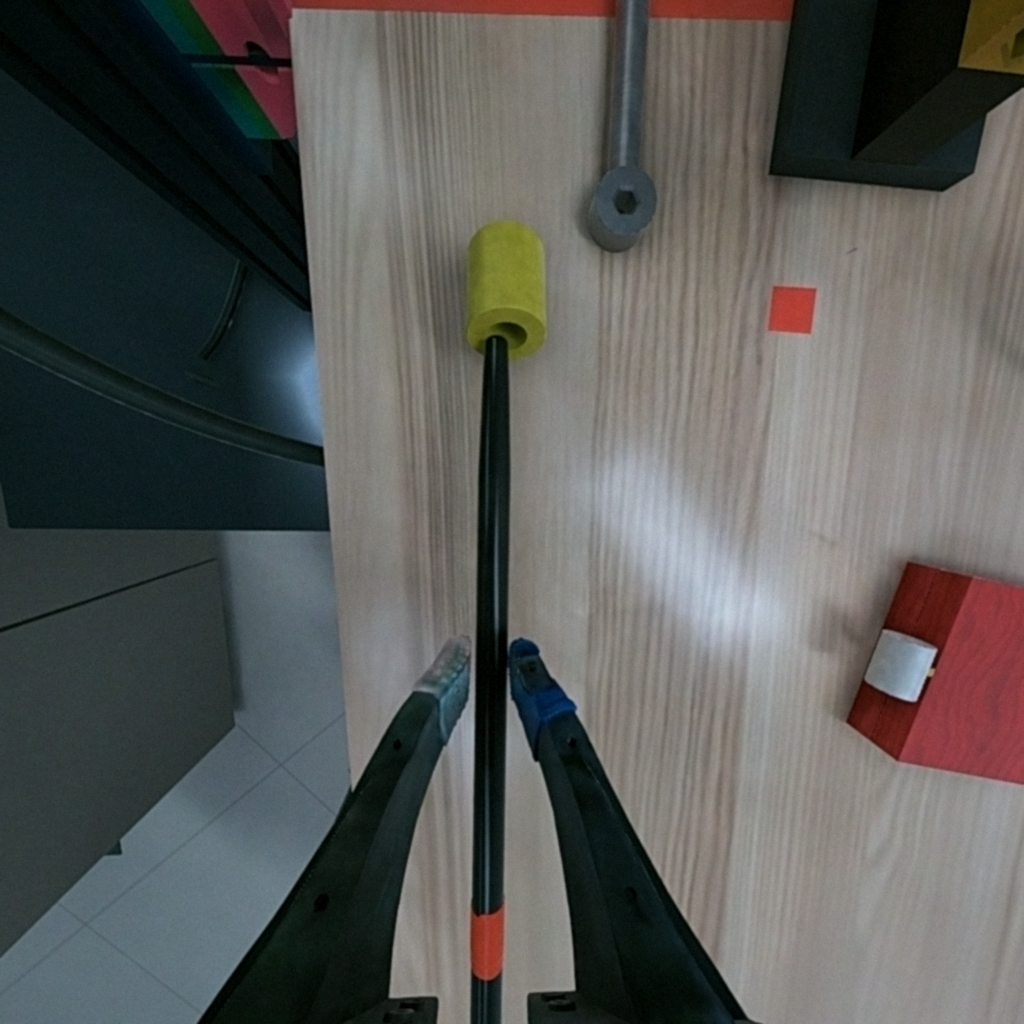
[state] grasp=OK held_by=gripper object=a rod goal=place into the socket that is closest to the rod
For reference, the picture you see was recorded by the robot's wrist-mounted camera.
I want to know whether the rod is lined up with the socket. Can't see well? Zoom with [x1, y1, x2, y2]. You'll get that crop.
[430, 310, 570, 450]
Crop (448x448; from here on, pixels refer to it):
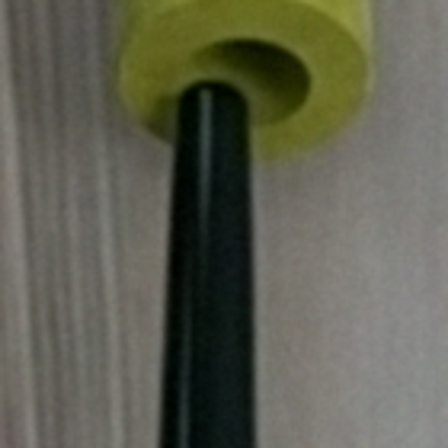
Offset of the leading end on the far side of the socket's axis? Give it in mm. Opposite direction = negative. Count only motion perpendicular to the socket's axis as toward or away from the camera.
-0.1
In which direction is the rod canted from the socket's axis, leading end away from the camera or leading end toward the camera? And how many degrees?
Toward, 12 degrees
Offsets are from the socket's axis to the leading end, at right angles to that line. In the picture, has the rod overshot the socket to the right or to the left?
It has overshot to the left.
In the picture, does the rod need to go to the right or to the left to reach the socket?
It needs to go to the right.
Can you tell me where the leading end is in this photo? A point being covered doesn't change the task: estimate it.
(213, 87)
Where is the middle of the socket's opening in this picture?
(244, 86)
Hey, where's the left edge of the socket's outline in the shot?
(176, 85)
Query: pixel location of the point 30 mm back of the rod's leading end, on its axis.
(208, 373)
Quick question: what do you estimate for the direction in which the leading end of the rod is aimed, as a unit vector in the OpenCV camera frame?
[0.02, -1.00, -0.03]
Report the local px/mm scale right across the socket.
9.5
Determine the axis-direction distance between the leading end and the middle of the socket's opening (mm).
0.3 mm
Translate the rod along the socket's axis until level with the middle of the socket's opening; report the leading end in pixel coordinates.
(213, 85)
